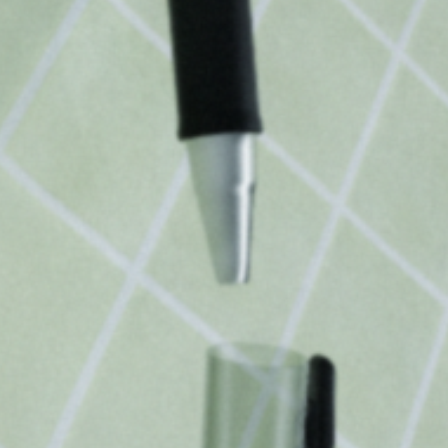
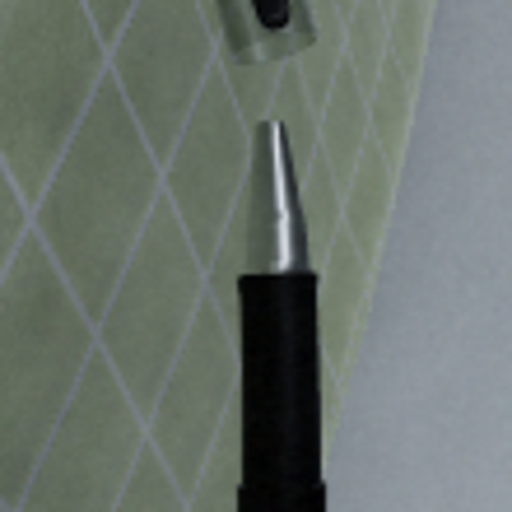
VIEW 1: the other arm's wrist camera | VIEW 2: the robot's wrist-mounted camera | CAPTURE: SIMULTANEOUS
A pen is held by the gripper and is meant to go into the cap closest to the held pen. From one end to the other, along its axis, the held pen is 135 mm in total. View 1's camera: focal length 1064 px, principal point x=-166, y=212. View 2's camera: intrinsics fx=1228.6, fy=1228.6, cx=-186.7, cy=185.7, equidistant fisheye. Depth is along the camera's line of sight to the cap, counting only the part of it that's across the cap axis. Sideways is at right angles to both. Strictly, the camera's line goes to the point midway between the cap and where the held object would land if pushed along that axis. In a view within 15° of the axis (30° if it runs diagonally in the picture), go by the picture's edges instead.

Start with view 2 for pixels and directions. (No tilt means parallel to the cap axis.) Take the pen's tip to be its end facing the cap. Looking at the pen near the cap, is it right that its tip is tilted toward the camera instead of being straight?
Yes

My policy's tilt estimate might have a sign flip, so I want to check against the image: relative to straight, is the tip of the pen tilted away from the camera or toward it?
The tip is tilted toward the camera.

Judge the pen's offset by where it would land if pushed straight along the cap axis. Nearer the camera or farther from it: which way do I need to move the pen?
Nearer the camera.

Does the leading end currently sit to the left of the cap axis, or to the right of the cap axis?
Left

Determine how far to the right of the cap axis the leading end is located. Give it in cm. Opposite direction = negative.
-0.26

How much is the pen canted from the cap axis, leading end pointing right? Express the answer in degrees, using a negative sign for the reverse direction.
+11

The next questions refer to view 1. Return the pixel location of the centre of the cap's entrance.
x=256, y=354

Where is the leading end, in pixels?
x=232, y=284

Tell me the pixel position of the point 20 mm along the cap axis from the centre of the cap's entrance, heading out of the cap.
x=268, y=160

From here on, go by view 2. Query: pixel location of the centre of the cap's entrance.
x=274, y=48

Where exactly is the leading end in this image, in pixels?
x=269, y=122

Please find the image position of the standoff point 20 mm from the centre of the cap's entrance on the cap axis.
x=324, y=239

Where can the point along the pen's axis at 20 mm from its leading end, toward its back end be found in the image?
x=278, y=319

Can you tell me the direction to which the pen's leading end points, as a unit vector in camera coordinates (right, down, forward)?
[-0.02, -0.99, 0.10]

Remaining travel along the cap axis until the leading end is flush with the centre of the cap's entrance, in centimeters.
0.69 cm

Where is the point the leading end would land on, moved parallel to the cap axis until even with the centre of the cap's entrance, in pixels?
x=252, y=59

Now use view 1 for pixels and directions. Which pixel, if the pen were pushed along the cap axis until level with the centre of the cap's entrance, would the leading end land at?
x=228, y=348

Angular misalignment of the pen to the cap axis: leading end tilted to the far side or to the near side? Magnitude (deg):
Near side, 8°

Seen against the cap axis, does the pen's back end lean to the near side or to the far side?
Far side
